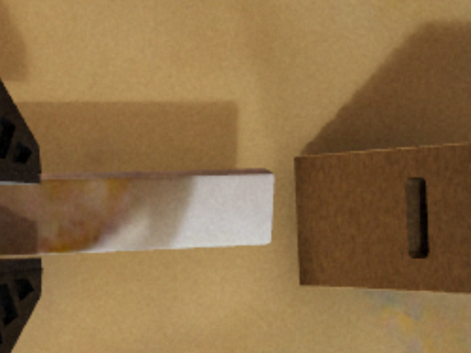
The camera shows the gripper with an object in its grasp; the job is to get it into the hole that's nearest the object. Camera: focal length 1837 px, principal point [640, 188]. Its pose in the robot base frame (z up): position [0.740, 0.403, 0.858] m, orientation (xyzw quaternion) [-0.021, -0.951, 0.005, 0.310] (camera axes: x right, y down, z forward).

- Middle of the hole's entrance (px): [417, 218]
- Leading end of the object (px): [265, 206]
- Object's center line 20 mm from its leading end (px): [112, 212]
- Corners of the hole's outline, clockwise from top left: [405, 178], [425, 176], [429, 258], [408, 258]
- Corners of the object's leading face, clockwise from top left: [260, 167], [274, 172], [271, 245], [257, 238]
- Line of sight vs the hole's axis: 61°
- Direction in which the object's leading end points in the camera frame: [0.81, -0.03, 0.58]
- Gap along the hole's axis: 20.2 mm
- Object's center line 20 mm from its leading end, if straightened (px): [112, 213]
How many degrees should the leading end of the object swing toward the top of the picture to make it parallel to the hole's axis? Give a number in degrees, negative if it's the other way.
0
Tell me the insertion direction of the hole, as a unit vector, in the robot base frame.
[-1.00, 0.00, 0.00]
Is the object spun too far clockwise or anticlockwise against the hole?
clockwise
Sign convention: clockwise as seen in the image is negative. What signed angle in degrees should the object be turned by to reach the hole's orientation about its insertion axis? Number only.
11
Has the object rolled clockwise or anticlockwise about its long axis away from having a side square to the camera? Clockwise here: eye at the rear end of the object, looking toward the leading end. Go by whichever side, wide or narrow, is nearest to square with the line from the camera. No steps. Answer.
Clockwise
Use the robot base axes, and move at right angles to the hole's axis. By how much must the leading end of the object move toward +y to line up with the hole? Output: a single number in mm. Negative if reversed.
2.5
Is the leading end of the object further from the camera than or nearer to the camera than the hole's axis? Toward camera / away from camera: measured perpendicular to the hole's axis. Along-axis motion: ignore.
Further
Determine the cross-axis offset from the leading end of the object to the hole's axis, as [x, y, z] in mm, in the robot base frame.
[0.0, 2.5, 2.9]
